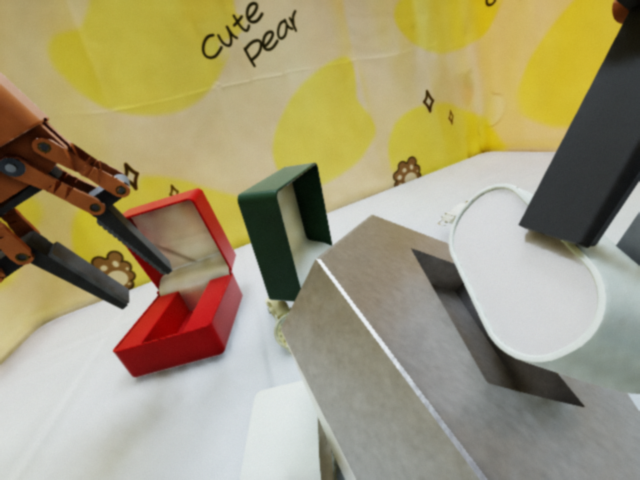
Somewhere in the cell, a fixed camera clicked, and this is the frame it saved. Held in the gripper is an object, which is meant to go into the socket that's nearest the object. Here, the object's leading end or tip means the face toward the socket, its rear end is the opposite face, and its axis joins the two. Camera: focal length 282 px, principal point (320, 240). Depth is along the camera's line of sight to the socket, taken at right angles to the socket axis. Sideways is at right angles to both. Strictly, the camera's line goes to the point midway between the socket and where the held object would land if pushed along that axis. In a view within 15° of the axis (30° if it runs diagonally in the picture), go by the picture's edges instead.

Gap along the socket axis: 8 mm
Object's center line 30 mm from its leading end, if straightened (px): (559, 248)
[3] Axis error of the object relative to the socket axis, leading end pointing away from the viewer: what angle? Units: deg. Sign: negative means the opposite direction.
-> 5.1
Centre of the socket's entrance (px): (478, 310)
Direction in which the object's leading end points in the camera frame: [-0.40, 0.70, 0.59]
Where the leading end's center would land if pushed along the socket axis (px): (491, 316)
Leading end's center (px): (504, 303)
